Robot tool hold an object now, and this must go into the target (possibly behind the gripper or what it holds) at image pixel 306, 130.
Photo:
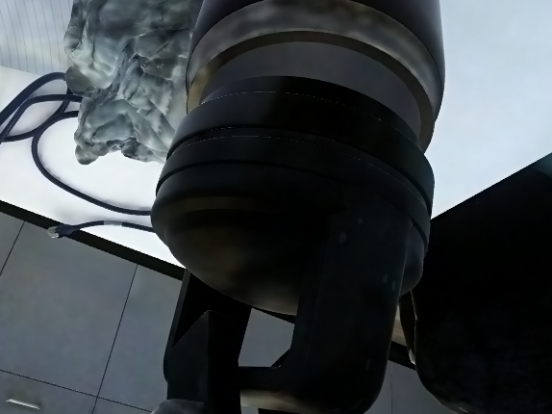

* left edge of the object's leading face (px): [196, 129]
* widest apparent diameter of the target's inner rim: 223 px
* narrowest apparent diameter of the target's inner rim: 150 px
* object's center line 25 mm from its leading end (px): [288, 223]
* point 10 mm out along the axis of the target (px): [303, 154]
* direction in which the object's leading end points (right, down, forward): [0.23, -0.87, 0.43]
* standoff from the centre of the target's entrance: 9 mm
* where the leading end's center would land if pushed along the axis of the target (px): [307, 127]
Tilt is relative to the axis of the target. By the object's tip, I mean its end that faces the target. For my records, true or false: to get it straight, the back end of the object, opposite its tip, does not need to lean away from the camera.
True
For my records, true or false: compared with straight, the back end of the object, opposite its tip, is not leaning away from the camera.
False
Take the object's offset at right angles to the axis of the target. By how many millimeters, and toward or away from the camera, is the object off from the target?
1 mm toward the camera.
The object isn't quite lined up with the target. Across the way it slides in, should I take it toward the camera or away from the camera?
away
